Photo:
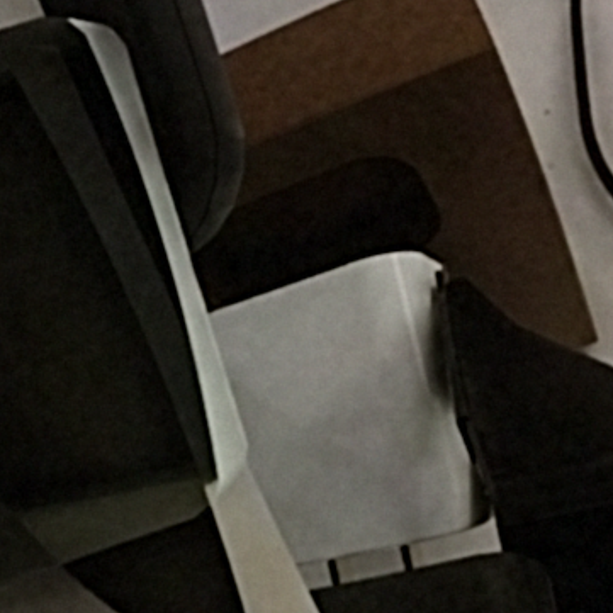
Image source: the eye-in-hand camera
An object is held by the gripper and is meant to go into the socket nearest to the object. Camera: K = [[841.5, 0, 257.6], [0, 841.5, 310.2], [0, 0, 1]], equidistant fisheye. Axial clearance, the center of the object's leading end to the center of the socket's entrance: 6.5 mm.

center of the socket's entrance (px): (307,239)
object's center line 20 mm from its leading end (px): (342,414)
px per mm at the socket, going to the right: 6.1
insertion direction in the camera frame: [-0.09, -0.84, 0.54]
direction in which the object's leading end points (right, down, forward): [-0.21, -0.95, 0.23]
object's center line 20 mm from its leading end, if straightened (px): (330,405)
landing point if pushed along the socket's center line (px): (310,267)

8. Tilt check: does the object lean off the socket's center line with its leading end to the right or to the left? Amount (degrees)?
5° left

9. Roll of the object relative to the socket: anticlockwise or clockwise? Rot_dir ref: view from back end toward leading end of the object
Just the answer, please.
anticlockwise

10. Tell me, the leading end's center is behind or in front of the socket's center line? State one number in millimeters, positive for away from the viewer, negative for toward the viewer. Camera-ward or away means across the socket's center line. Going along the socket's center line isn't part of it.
8

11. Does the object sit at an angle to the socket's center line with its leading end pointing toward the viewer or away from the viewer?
toward

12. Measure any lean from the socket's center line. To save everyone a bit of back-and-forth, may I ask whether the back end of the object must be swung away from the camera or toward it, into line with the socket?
Toward
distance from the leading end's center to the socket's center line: 8 mm
